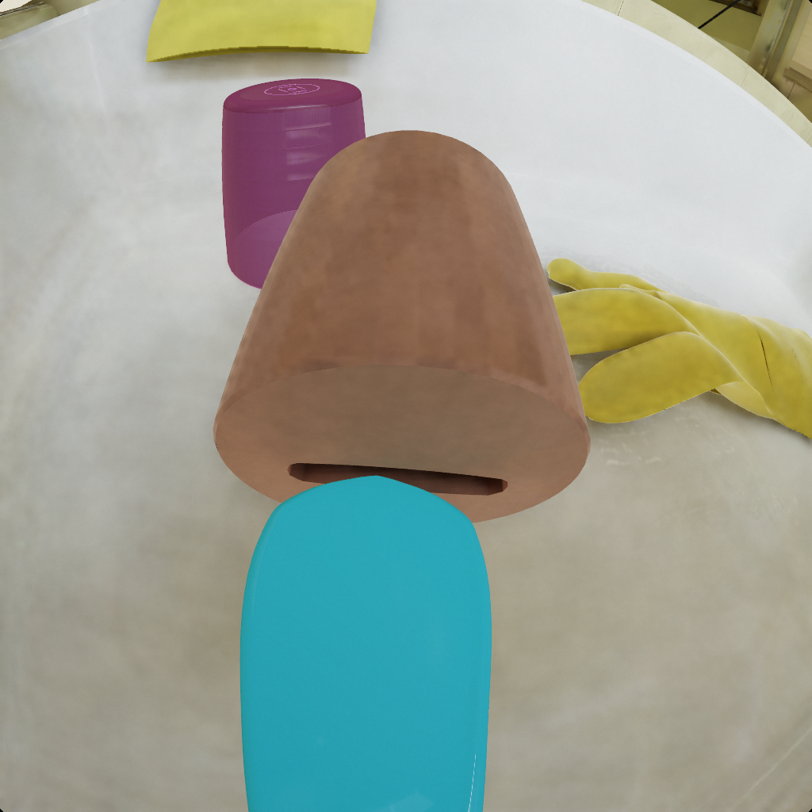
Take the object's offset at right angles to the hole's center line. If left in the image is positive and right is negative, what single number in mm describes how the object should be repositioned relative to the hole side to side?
-3.1 mm
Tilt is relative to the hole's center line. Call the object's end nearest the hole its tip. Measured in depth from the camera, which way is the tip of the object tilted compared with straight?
Away from the camera
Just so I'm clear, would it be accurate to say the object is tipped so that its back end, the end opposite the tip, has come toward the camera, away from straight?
Yes
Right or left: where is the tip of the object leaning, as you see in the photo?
left
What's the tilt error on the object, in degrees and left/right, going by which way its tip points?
2° left
